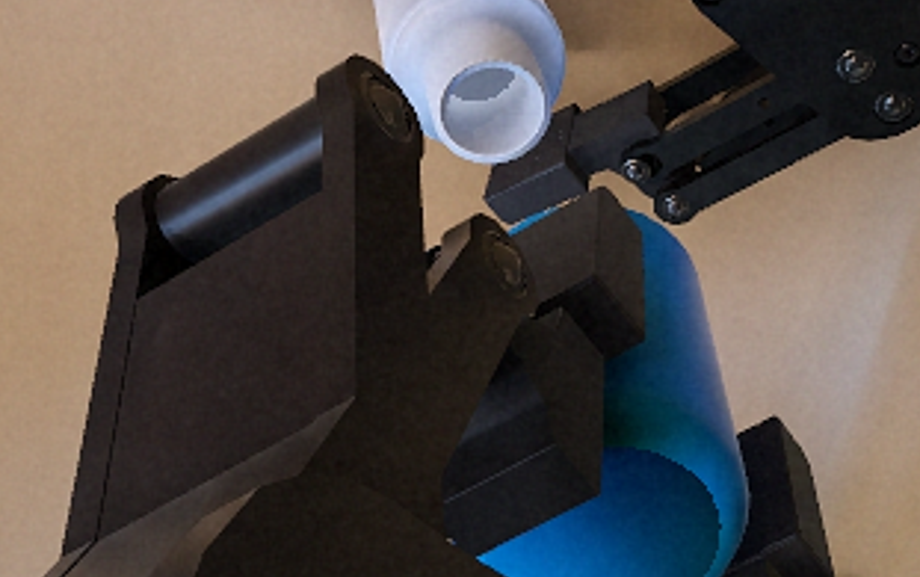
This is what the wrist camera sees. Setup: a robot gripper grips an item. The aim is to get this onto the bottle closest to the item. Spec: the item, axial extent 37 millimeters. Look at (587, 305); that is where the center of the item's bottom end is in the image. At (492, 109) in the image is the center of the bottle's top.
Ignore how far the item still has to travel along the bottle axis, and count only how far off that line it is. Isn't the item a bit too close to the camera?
No
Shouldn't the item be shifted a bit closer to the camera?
Yes
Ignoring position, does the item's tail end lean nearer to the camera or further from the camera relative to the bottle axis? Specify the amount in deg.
3 degrees nearer
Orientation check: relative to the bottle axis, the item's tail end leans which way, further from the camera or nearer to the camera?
Nearer
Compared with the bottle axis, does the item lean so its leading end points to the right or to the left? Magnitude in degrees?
9 degrees right
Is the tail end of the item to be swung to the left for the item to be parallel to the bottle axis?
No
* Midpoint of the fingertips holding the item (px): (632, 385)
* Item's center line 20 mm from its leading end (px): (594, 413)
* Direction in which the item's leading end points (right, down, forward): [-0.14, -0.42, 0.90]
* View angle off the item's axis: 32 degrees
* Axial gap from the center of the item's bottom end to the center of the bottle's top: 35.7 mm
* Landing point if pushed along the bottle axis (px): (535, 171)
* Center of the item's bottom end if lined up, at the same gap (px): (536, 233)
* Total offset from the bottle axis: 11.3 mm
